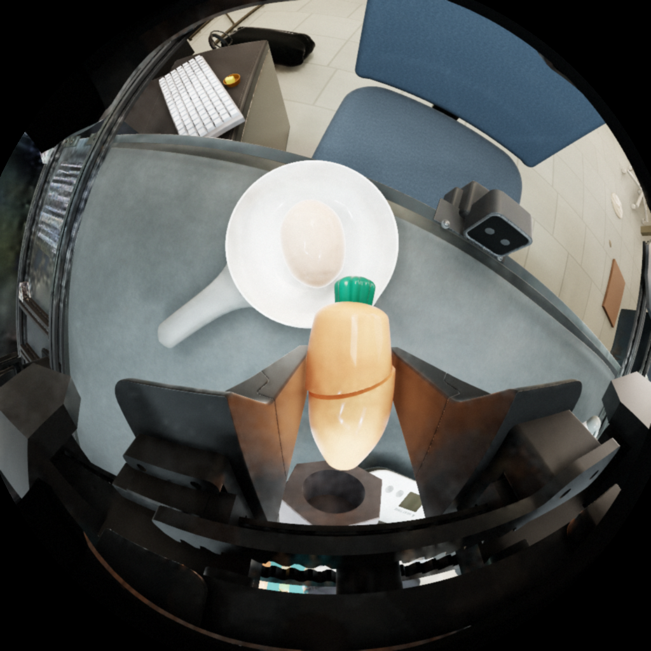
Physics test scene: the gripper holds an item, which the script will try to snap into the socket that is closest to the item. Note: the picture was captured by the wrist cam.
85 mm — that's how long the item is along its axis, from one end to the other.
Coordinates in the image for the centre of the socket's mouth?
[333, 489]
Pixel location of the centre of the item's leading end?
[341, 468]
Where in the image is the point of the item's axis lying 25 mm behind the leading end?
[347, 418]
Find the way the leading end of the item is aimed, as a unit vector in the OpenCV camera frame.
[-0.07, 1.00, -0.04]
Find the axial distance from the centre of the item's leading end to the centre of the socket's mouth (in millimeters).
34.4
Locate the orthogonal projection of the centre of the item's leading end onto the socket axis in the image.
[340, 446]
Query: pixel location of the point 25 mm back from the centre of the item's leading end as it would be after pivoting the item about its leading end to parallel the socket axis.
[348, 423]
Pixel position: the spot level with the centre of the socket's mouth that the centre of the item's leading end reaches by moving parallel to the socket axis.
[334, 511]
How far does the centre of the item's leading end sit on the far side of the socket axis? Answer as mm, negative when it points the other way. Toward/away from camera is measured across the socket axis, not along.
-17.2
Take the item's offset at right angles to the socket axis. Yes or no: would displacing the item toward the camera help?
No
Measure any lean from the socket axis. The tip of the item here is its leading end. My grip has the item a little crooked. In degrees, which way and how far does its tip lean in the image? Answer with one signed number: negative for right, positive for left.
-1.9°
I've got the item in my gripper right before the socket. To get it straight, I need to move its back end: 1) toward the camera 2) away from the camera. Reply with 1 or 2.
1
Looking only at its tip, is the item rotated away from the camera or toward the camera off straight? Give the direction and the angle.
Toward the camera, 11.7°
